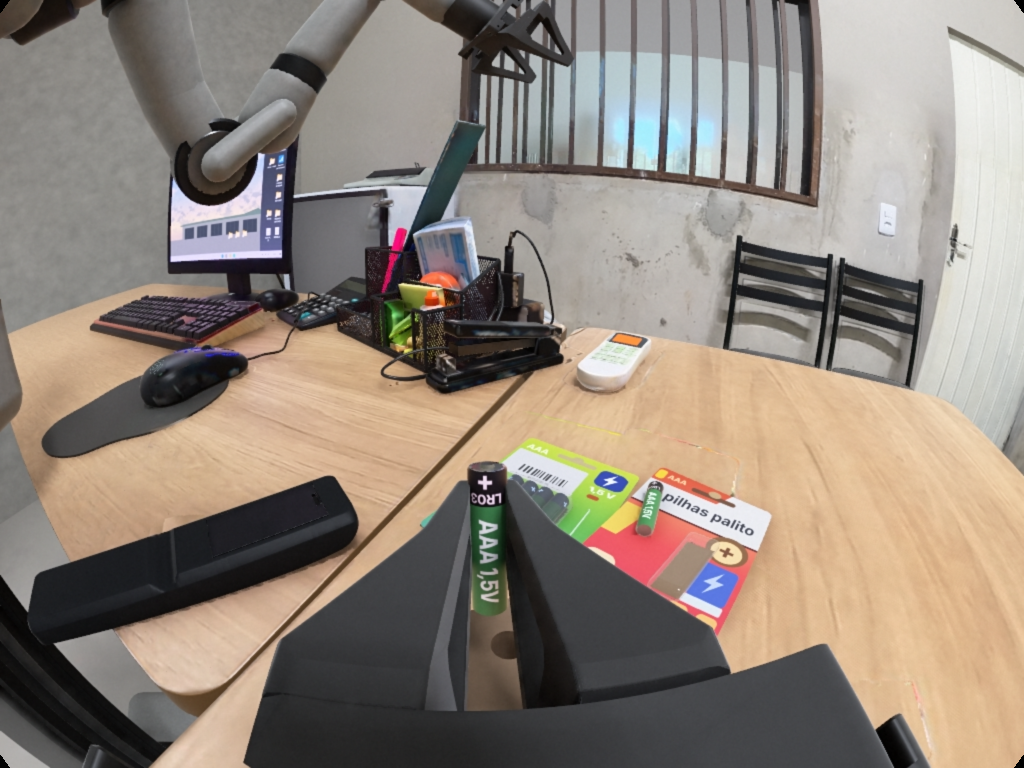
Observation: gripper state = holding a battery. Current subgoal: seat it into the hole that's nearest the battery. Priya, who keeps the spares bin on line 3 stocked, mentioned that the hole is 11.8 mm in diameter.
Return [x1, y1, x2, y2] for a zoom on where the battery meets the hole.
[350, 430, 600, 680]
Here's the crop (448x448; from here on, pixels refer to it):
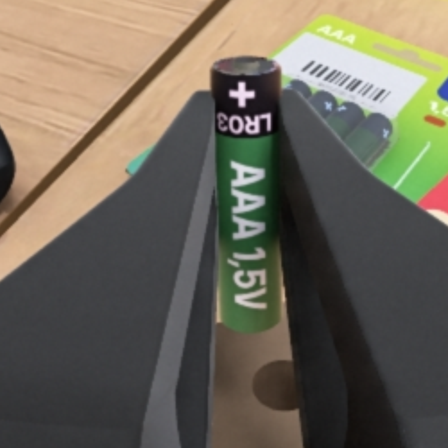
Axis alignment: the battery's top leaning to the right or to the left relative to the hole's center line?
left
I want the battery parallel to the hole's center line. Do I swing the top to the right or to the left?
right
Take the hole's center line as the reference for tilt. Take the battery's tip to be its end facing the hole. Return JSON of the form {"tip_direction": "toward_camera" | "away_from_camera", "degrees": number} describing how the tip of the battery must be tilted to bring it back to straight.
{"tip_direction": "away_from_camera", "degrees": 18}
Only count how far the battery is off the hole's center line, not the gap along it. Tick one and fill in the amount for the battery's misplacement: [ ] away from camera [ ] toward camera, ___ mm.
Toward camera, 3 mm
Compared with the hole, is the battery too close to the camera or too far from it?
Too close
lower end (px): [250, 316]
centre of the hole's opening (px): [283, 385]
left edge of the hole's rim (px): [251, 384]
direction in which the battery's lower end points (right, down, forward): [0.00, 0.99, 0.11]
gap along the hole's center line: 25 mm
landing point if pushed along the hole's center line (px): [250, 394]
